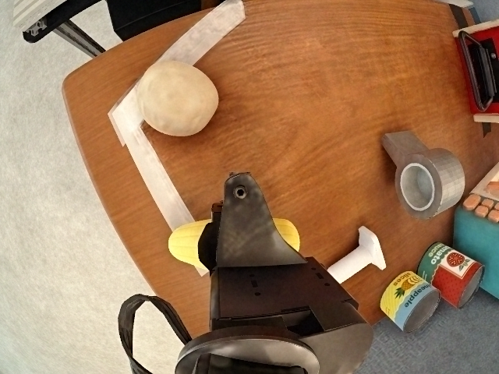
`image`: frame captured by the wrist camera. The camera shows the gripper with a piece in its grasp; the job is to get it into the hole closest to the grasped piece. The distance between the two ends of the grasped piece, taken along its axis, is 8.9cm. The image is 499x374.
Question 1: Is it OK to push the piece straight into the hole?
No. Swing the piece's back end 12° toward the bottom of the picture and 11° toward the viewer, pivoting on its leading end. Move the piece 10.1 mm toward the top of the picture and 8.2 mm toward the viewer. Then slide it straight in.
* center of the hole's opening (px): (416, 187)
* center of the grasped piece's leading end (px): (299, 241)
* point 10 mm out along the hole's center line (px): (409, 189)
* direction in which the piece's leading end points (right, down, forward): [0.99, -0.06, -0.11]
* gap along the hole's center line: 106.3 mm
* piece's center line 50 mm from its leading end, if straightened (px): (221, 260)
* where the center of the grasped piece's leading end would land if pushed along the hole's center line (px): (414, 201)
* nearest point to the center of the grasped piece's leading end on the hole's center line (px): (299, 224)
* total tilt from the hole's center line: 16°
